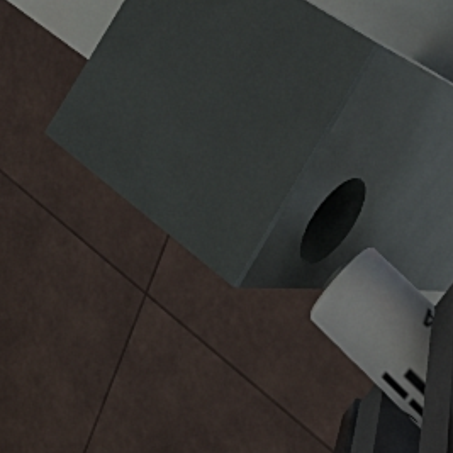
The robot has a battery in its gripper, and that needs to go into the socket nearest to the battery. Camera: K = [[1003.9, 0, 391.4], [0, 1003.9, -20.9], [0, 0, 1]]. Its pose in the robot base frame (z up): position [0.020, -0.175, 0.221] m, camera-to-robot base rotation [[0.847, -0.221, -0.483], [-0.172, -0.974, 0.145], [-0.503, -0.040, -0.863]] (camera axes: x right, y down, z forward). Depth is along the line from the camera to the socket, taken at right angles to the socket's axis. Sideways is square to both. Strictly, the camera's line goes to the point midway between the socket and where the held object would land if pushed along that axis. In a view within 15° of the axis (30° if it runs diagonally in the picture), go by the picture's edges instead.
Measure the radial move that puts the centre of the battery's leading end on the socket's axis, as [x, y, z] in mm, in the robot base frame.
[4.6, 5.9, 0.5]

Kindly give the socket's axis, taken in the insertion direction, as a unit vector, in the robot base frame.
[-0.79, 0.62, 0.00]

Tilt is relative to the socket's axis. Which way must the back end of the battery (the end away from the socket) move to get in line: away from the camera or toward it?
Toward it

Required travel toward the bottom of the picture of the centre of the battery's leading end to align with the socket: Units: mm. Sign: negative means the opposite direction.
-6.4

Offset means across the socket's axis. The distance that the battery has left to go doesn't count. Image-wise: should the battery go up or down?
Up

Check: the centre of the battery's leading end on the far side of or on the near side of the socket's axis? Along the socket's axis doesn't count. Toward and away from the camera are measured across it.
Far side

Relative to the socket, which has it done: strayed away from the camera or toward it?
away

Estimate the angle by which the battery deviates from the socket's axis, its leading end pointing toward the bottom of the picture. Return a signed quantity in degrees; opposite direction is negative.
-7

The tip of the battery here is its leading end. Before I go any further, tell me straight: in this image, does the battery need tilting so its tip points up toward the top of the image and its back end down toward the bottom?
No

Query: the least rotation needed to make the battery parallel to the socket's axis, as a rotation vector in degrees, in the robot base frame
[-5, -7, 13]
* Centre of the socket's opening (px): (333, 221)
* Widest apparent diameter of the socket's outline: 101 px
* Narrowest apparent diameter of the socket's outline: 39 px
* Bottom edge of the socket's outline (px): (304, 263)
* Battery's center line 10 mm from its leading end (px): (382, 321)
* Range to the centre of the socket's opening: 15.9 cm
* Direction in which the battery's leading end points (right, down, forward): [-0.74, -0.61, 0.28]
